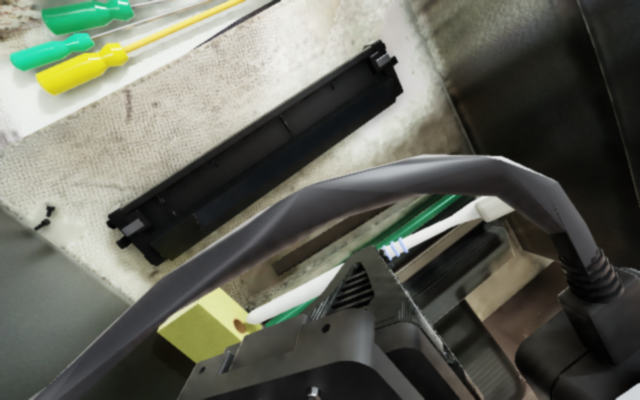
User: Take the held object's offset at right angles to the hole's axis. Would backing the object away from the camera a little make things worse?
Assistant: Yes
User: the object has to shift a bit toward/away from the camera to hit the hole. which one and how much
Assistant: toward, 1.6 mm
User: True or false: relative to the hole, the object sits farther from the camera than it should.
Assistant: True
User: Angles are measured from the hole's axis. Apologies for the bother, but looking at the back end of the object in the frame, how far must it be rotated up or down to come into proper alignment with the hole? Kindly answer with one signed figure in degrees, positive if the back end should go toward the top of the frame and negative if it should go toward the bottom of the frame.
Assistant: +4.4°
